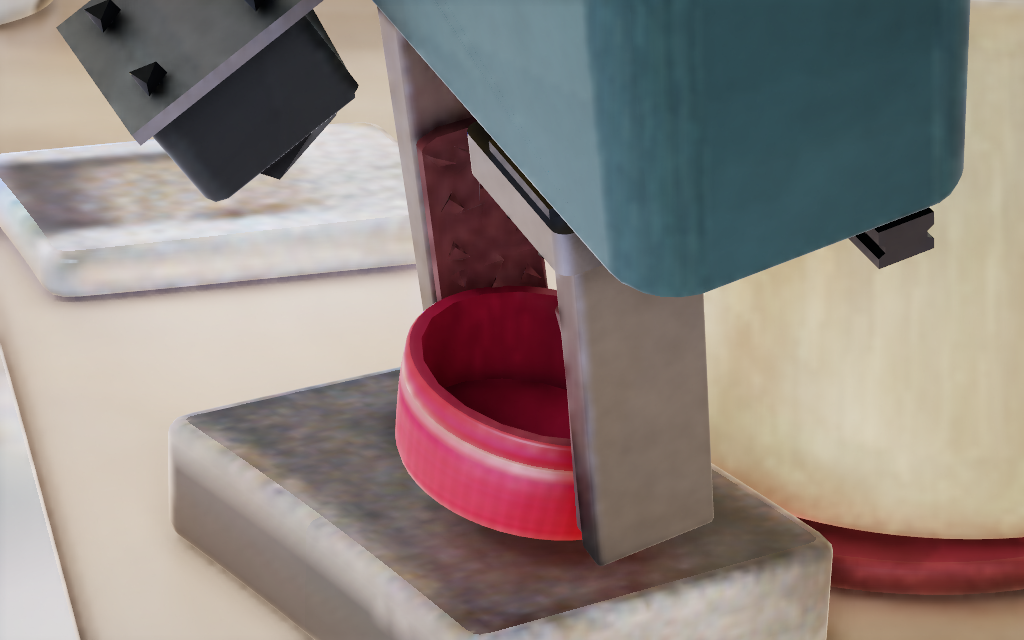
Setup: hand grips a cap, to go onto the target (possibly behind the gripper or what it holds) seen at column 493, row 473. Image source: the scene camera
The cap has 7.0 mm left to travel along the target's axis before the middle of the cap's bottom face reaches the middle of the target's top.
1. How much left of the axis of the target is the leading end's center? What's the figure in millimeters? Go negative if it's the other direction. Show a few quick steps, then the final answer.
Leading end at (529, 463), target at (493, 473)
Gap along the axis ≈ 7.0 mm
Pushed straight on, it lands at (527, 508)
Its miss has a component of 35.5 px right
Scale that way ≈ 6.89 px/mm
Offset = 35.5 / 6.89 = 5.2 mm
Answer: -5.2
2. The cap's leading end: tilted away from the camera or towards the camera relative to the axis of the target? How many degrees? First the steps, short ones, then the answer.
If it were straight, the cap would be seen about 66° from end-on
It's seen about 56° from end-on
Its top leans 66 - 56 = 10° towards the camera, so its leading end points away from the camera
Answer: 10° away
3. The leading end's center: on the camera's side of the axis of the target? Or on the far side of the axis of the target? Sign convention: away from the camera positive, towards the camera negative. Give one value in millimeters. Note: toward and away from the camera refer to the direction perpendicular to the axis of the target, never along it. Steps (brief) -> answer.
Leading end at (529, 463), target at (493, 473)
Gap along the axis ≈ 7.0 mm
Pushed straight on, it lands at (527, 508)
Its miss has a component of 33.9 px towards the camera
Scale that way ≈ 2.86 px/mm
Offset = 33.9 / 2.86 = 11.9 mm
Answer: -11.9
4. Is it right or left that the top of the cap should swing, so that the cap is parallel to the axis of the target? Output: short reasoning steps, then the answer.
Leading end at (529, 463)
10 mm back along its center line: (542, 405)
If it were straight, that would be at (531, 398)
The difference has a component of 10.9 px right
At about 7.09 px/mm, that's 10.9 / 7.09 = 1.5 mm
Its top leans asin(1.5 / 10) = 9° that way, so its leading end points left
Answer: left
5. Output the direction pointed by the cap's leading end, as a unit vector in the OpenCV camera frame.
[-0.18, 0.84, 0.52]
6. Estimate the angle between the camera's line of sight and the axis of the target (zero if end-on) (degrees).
66
